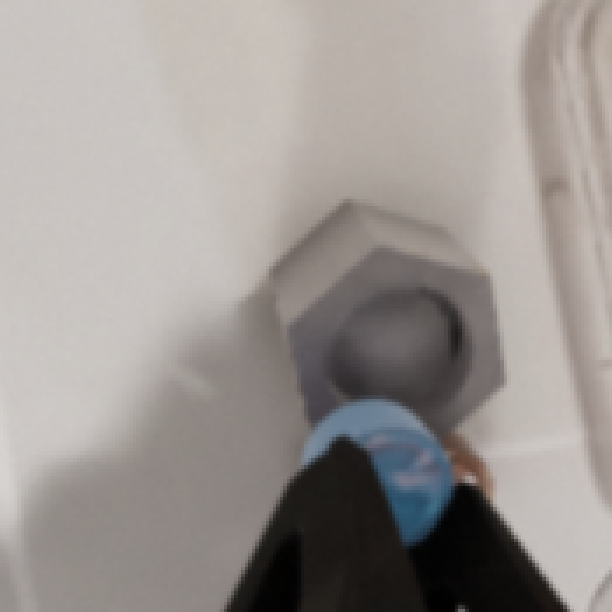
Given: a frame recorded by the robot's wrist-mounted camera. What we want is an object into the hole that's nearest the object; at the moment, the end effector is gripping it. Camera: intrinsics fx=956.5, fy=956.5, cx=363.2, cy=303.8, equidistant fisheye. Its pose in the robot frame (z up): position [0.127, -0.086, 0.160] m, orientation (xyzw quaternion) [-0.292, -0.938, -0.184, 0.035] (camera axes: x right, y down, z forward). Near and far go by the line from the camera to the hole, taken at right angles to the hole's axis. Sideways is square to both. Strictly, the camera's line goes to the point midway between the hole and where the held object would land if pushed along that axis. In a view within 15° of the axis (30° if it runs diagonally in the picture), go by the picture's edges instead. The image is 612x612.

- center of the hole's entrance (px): (400, 357)
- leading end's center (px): (365, 458)
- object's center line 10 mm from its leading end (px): (383, 489)
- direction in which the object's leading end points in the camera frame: [-0.25, -0.28, 0.93]
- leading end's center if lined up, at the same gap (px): (414, 383)
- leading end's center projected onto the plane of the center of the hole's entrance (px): (354, 427)
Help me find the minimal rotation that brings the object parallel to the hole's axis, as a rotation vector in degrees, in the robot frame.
[1, 5, 0]
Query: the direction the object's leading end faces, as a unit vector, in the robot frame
[0.09, -0.01, -1.00]
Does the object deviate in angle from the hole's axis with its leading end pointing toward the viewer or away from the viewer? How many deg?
0°
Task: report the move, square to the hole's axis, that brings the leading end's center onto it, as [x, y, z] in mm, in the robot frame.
[-12.2, -5.7, 0.0]
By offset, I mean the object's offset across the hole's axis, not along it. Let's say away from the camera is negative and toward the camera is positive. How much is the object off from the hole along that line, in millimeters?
-7.8 mm
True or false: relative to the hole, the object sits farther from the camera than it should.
True
